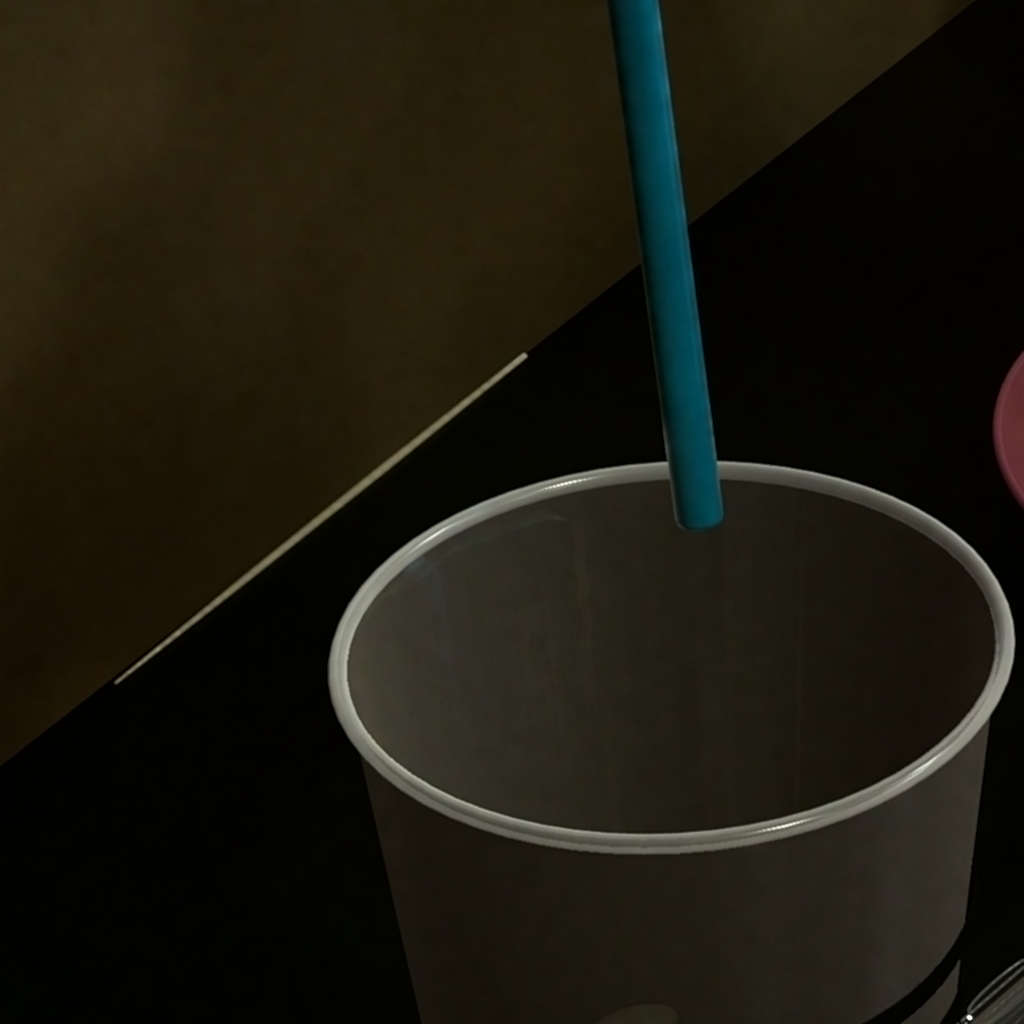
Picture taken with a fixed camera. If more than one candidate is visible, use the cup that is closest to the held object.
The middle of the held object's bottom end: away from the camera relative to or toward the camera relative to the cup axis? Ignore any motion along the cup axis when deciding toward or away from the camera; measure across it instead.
Away
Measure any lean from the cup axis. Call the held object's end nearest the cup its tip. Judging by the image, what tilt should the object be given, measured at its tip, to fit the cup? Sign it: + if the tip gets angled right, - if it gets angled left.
-3.6°
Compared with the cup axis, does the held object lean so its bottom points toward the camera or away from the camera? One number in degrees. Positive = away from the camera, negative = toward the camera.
-6.0
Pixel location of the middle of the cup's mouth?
(669, 636)
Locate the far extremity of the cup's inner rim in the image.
(660, 467)
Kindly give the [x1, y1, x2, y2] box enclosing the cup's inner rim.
[347, 467, 997, 831]
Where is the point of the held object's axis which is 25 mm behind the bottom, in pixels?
(679, 361)
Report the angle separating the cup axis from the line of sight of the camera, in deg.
56.6°
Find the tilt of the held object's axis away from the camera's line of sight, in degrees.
64.3°
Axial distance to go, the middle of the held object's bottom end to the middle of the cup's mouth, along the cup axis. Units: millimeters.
17.5 mm
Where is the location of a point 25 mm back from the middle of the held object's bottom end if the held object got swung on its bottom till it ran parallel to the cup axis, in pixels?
(691, 368)
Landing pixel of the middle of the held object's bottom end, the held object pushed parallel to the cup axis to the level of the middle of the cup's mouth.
(706, 626)
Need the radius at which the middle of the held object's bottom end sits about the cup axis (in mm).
5.7 mm
